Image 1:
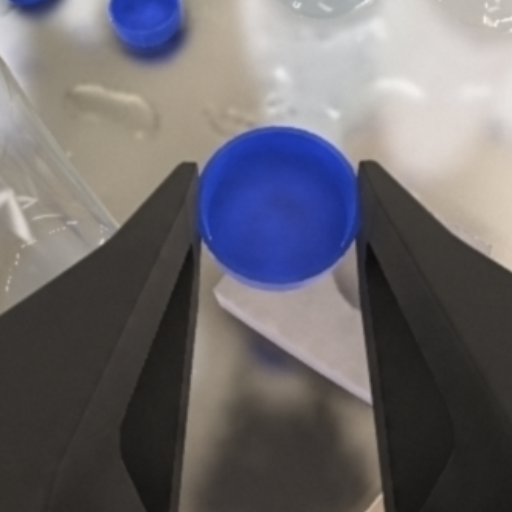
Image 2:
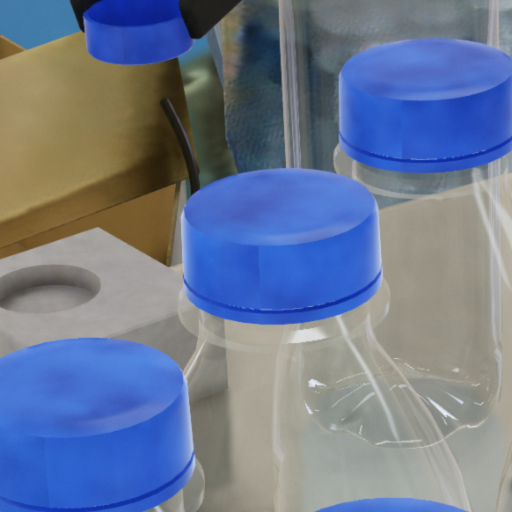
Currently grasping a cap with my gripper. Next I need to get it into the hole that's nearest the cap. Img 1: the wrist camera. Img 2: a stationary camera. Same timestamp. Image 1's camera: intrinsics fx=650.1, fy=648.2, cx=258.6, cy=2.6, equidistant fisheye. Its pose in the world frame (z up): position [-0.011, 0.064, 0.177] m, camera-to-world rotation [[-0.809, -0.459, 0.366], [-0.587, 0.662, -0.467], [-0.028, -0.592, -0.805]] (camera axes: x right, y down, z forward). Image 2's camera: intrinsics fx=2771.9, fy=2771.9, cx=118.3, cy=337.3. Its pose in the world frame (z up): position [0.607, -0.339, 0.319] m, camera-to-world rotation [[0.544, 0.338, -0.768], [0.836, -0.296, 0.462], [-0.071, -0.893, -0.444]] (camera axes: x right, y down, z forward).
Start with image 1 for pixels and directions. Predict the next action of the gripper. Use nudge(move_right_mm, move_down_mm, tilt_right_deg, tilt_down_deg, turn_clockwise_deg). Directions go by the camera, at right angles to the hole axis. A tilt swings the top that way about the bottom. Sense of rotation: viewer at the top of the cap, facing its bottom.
nudge(32.0, -6.2, -1, -2, 0)
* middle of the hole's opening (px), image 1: (385, 265)
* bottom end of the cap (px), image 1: (277, 218)
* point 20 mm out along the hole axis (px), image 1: (396, 249)
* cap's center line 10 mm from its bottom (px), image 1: (278, 203)
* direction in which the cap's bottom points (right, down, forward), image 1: [0.01, 0.57, 0.82]
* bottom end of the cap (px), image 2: (141, 48)
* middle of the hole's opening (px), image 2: (44, 288)
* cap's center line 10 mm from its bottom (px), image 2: (138, 13)
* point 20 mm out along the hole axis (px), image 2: (38, 224)
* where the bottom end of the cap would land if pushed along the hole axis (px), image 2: (158, 289)
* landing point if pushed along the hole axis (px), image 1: (278, 289)
